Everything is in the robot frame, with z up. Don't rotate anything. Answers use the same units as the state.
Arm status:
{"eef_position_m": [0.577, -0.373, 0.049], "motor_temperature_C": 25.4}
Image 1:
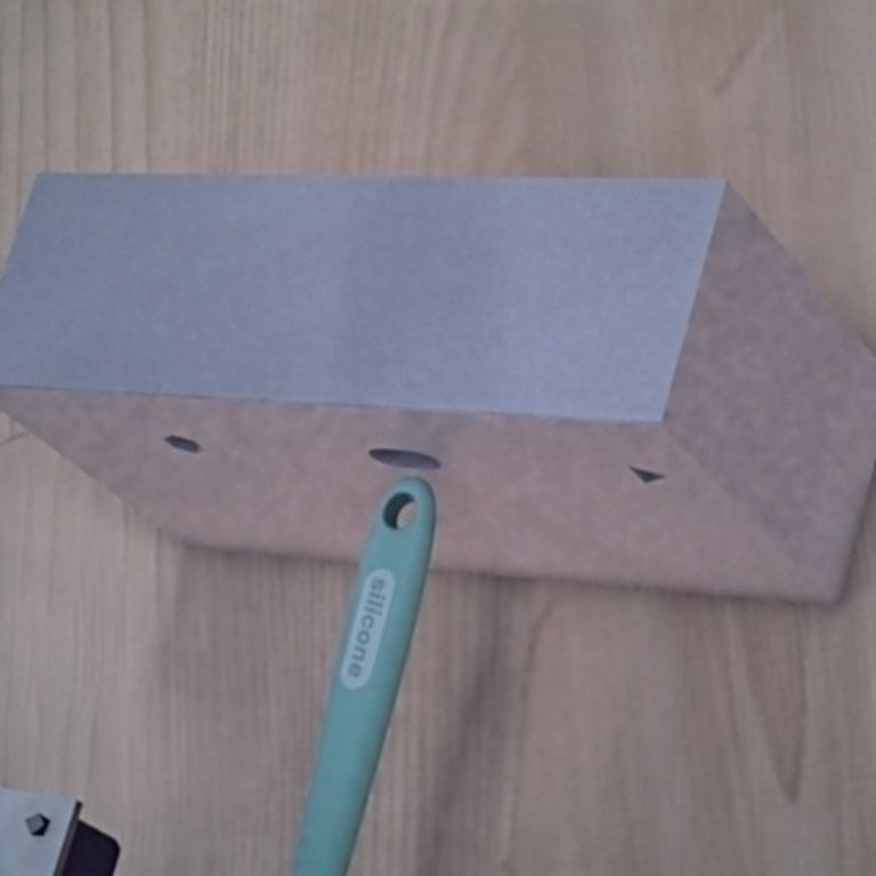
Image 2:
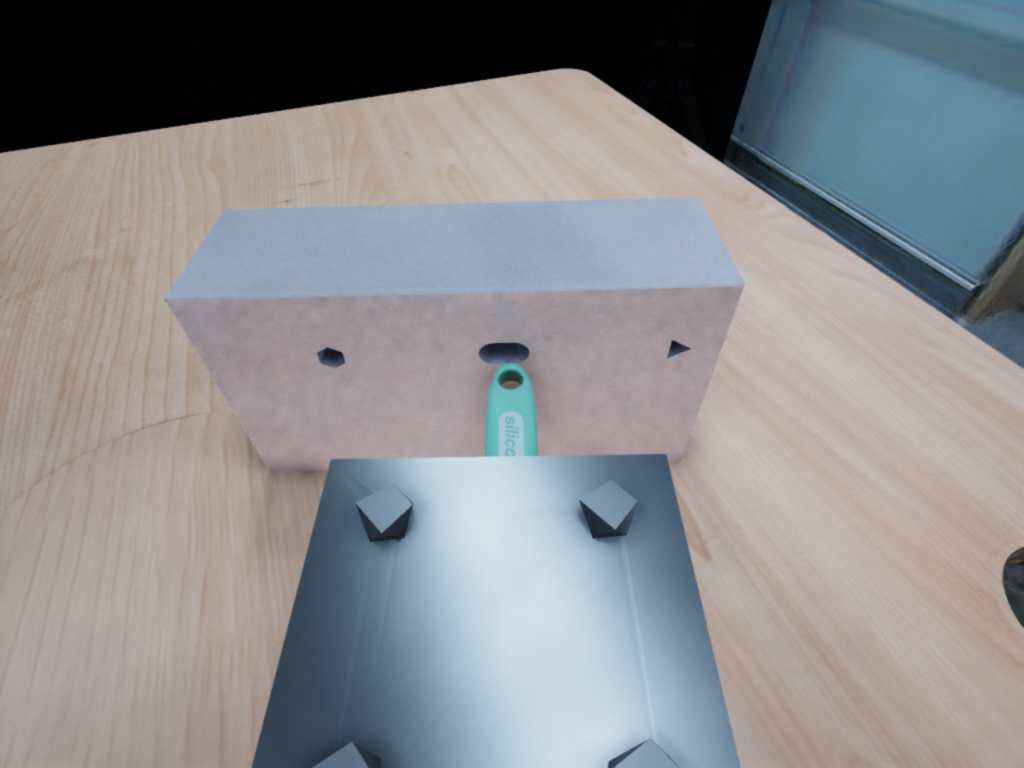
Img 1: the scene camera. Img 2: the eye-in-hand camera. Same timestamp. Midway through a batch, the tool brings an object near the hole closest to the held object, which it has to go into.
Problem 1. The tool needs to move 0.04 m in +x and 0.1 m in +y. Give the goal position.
[0.617, -0.273, 0.049]

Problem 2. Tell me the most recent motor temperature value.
25.4 C
